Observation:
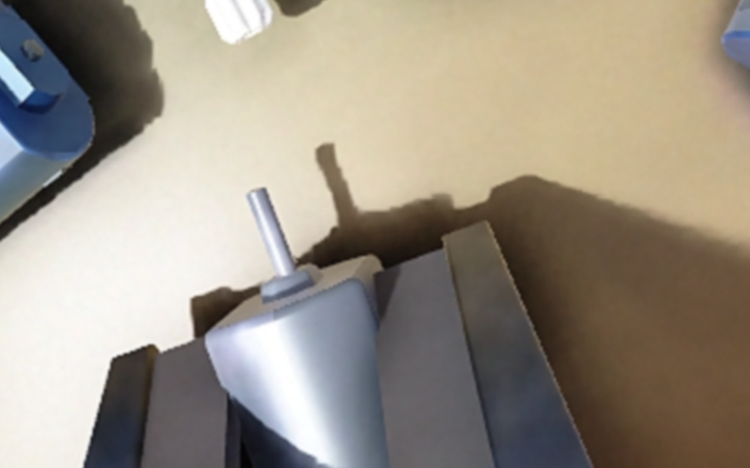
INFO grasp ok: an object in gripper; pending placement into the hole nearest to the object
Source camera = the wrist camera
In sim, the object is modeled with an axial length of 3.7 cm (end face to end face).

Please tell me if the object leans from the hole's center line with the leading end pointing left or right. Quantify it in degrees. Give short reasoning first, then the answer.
Leading end at (254, 188)
20 mm back along its center line: (334, 394)
If it were straight, that would be at (356, 384)
The difference has a component of 24.2 px left
At about 11.15 px/mm, that's 24.2 / 11.15 = 2.2 mm
Its back end leans asin(2.2 / 20) = 6° that way, so its leading end points right
Final answer: Right, 6°

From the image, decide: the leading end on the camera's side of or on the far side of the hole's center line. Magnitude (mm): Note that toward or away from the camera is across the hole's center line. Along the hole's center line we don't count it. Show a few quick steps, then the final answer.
Leading end at (254, 188), hole at (251, 33)
Gap along the axis ≈ 12.6 mm
Pushed straight in, it lands at (190, 63)
Its miss has a component of 0.4 px towards the camera
Scale that way ≈ 1.55 px/mm
Offset = 0.4 / 1.55 = 0.3 mm
Final answer: Camera's side, 0.3 mm

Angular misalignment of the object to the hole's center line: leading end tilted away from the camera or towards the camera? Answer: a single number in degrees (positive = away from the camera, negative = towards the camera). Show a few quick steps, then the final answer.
If it were straight, the object would be seen about 89° from end-on
It's seen about 90° from end-on
Its back end leans 90 - 89 = 1° away from the camera, so its leading end points towards the camera
Final answer: -1

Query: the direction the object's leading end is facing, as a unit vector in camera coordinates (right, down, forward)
[-0.36, -0.93, -0.03]
